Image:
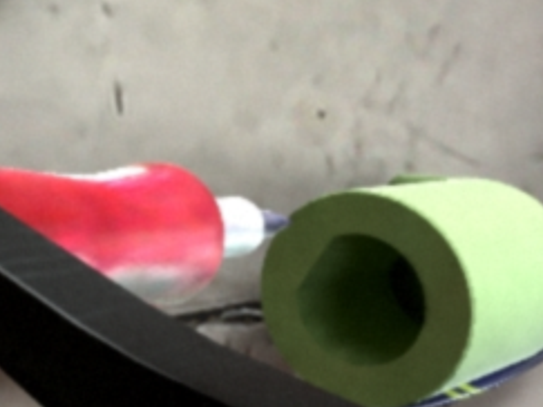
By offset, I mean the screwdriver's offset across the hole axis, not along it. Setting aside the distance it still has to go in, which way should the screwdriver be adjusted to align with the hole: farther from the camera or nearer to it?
Farther

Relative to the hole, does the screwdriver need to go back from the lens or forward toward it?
Back from the lens, 4.6 mm.

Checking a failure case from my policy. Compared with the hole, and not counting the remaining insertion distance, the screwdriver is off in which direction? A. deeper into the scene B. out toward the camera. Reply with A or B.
B

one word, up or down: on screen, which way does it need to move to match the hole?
down

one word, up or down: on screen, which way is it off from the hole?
up
